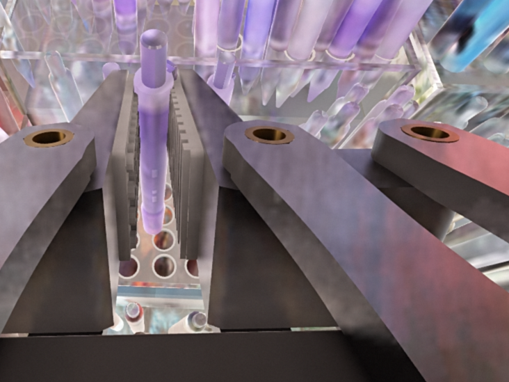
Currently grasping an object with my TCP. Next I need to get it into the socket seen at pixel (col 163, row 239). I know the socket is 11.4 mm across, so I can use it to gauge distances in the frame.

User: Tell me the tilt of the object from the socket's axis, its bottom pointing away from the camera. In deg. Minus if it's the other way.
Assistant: 0
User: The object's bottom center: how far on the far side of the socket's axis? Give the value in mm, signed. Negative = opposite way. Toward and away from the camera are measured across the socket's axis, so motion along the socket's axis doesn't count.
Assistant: 2
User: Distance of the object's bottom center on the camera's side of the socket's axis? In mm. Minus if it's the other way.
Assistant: -2
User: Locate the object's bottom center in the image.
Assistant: [153, 234]
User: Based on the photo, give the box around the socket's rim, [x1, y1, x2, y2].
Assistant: [153, 229, 173, 249]
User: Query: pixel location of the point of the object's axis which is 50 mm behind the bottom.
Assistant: [153, 202]
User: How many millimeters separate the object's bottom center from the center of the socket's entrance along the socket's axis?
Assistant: 2 mm
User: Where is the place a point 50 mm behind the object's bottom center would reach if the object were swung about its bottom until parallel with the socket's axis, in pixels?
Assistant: [153, 203]
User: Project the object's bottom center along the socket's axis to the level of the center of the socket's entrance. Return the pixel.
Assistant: [153, 234]
